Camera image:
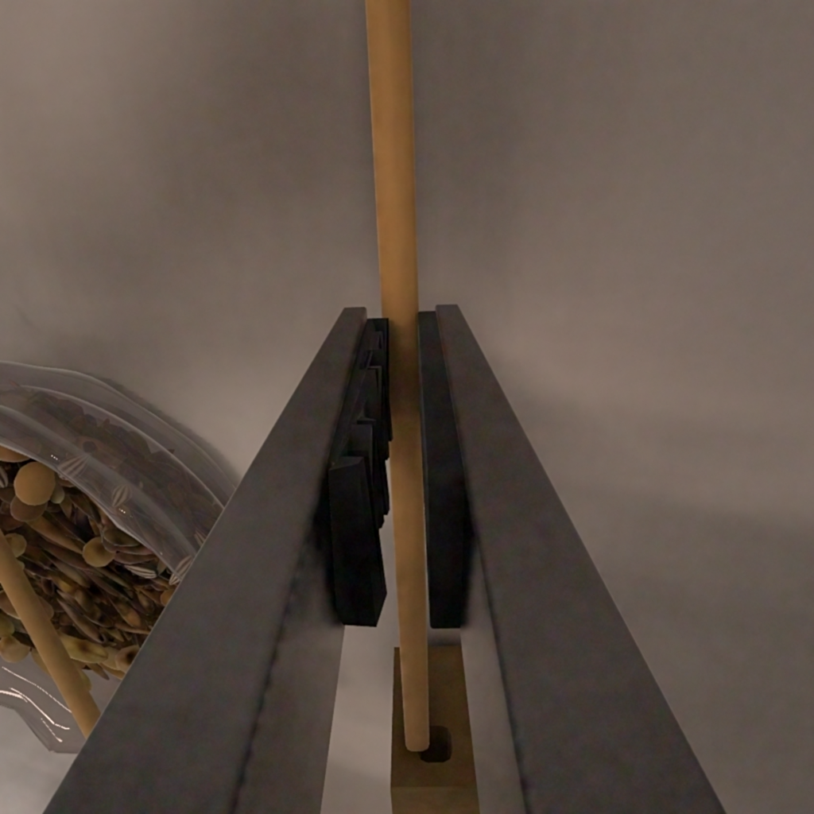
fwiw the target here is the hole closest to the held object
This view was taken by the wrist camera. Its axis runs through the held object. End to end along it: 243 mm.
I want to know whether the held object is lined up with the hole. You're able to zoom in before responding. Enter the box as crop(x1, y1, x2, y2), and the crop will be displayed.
crop(340, 670, 480, 810)
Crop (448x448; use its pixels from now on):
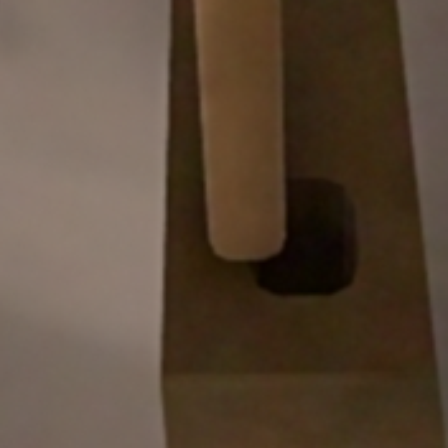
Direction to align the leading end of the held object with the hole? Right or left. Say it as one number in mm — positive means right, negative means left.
5.1
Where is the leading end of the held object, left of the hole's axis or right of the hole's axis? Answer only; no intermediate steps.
left
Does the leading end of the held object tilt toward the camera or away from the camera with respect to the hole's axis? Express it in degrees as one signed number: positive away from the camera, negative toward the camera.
1
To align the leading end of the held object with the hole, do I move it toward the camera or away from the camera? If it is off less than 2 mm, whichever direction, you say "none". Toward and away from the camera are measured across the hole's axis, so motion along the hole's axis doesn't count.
none
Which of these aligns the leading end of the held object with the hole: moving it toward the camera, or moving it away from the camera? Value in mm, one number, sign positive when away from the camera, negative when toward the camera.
0.2
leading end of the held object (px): (247,224)
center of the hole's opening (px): (302,235)
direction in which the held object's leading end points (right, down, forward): [0.03, 0.88, 0.47]
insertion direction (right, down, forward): [0.03, 0.89, 0.46]
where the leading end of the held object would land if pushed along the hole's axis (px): (247,237)
